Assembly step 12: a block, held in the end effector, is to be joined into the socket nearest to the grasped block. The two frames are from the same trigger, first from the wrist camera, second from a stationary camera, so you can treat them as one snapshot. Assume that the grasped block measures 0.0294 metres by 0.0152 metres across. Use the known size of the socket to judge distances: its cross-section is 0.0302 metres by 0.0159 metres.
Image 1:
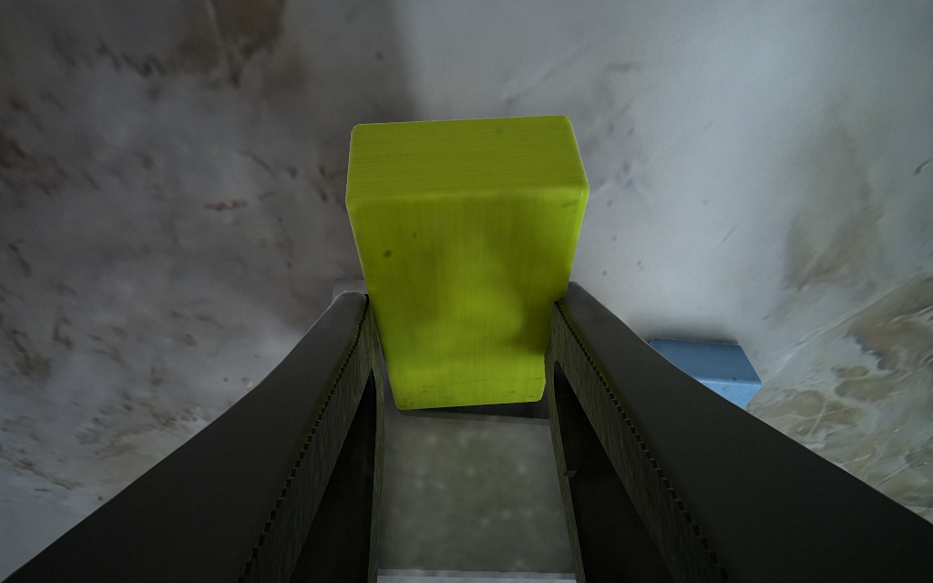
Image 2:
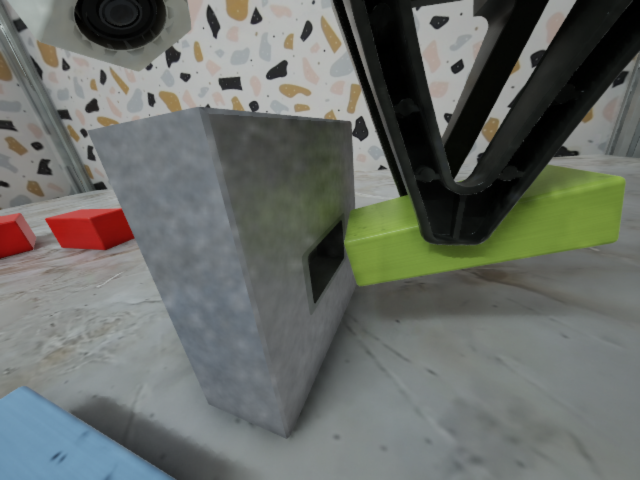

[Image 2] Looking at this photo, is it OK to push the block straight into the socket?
No. Tilt the block's rear end 17° toward the bottom of the picture and 5° to the near side, pivoting on its leading end. Shift the block 4.8 mm toward the bottom of the picture and 3.1 mm to the near side. Then guide it straight in.

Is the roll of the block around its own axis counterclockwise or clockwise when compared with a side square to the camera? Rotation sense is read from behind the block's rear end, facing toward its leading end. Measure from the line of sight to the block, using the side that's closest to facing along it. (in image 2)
Counterclockwise
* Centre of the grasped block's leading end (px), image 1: (467, 374)
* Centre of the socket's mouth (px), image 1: (482, 385)
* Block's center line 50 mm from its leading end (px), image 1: (465, 200)
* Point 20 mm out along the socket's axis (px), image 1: (503, 320)
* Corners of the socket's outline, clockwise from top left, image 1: (414, 352), (542, 363), (554, 419), (413, 409)
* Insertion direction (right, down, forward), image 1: [-0.19, 0.75, 0.63]
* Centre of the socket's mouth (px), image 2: (329, 256)
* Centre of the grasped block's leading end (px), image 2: (352, 243)
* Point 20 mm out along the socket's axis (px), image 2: (393, 262)
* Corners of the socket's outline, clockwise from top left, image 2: (341, 218), (344, 257), (314, 305), (307, 256)
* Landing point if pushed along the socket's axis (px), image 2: (334, 242)
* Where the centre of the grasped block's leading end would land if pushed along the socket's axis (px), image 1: (461, 393)

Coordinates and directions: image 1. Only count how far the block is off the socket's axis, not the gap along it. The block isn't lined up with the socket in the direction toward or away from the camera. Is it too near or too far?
Too near

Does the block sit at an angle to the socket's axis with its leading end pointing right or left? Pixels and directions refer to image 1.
Right
